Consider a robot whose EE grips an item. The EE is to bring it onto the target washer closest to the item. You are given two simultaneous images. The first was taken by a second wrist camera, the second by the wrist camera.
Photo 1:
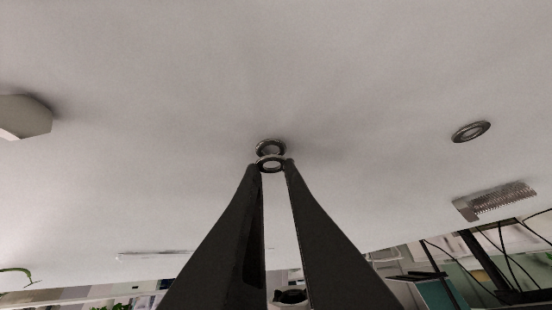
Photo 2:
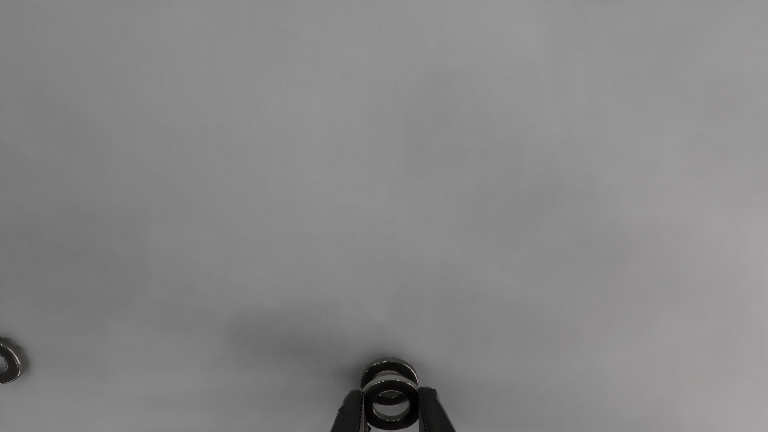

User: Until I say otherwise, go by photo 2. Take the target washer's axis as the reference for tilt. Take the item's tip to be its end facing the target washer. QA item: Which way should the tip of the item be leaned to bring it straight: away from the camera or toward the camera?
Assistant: The tip should be leaned 3° toward the camera.
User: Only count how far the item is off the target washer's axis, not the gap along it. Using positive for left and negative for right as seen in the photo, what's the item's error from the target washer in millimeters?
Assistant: -1 mm
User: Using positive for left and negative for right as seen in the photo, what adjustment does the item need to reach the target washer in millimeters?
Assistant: +1 mm
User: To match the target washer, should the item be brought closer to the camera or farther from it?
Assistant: Farther
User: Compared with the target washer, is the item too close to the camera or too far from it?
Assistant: Too close
